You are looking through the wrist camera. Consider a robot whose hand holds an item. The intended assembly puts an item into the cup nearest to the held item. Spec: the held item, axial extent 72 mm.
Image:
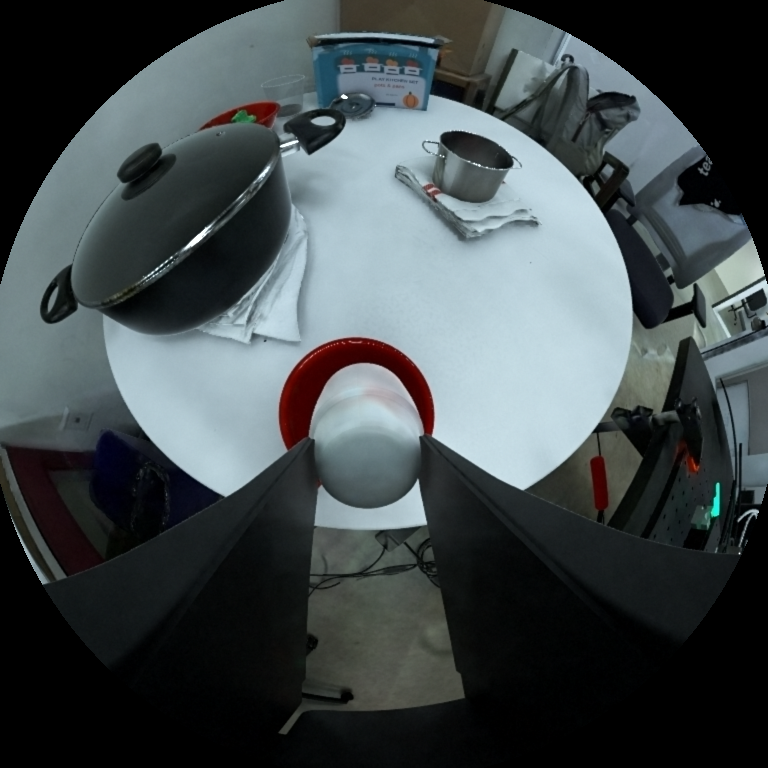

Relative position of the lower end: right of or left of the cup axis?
right
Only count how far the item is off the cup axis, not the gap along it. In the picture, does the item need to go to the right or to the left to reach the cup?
It needs to go to the left.
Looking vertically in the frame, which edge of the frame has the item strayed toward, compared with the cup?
The top edge
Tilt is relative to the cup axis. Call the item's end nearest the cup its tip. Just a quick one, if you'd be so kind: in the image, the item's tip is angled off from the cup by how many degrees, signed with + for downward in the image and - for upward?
-26.6°
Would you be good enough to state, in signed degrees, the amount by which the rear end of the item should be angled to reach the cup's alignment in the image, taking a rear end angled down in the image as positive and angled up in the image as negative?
-26.6°
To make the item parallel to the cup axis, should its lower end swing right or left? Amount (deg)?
1.5° right
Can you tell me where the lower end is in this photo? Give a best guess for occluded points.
[364, 406]
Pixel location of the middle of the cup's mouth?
[356, 412]
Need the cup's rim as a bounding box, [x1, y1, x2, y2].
[286, 343, 428, 484]
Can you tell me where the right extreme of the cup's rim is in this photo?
[428, 412]
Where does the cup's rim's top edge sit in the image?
[358, 343]
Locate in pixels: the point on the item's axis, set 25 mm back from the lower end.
[365, 426]
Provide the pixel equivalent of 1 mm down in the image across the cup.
1.8
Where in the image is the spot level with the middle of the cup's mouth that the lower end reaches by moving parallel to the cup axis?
[364, 410]
